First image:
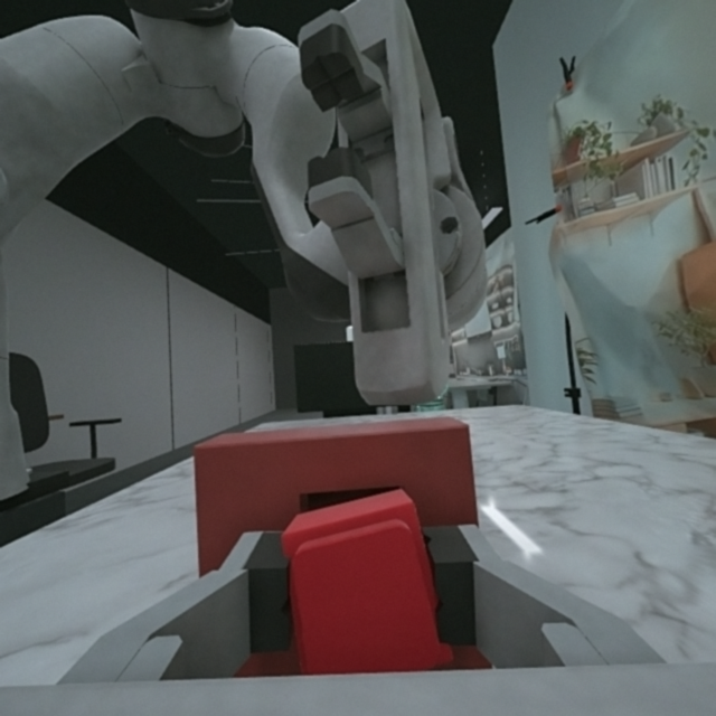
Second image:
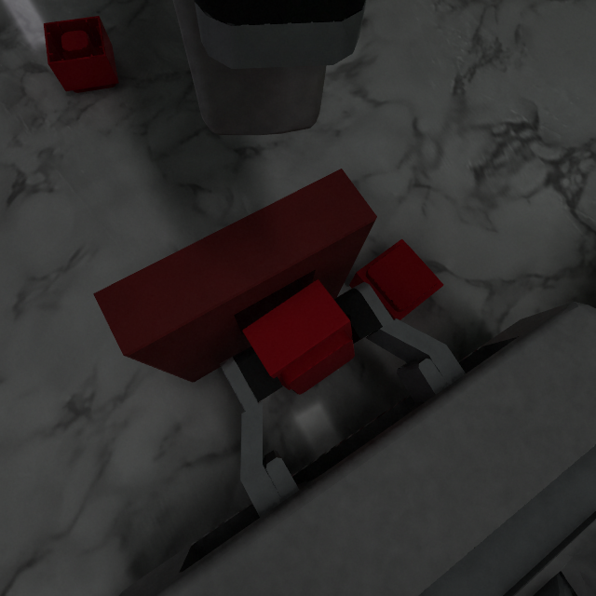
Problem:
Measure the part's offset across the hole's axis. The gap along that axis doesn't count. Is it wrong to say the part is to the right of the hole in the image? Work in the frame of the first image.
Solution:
No
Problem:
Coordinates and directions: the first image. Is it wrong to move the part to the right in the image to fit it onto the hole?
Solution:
Yes
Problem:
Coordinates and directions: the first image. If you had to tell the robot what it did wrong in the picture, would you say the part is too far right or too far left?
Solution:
I'd say it's too far right.
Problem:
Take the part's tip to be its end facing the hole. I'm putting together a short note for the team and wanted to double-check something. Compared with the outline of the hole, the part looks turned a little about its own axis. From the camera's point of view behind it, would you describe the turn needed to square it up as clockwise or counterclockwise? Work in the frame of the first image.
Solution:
Clockwise
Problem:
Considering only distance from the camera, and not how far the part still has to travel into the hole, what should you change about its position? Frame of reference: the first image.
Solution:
Move it closer to the camera
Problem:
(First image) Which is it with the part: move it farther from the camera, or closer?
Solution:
Move it closer to the camera, 1.0 mm.
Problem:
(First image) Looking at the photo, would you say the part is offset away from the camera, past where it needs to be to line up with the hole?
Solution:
Yes
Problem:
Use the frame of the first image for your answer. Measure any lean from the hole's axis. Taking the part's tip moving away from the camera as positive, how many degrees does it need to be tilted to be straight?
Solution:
-11°
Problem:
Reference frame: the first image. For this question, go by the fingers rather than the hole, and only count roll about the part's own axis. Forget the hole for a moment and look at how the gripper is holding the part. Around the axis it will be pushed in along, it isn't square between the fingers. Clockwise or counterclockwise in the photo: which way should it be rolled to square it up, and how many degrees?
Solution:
clockwise, 11 degrees
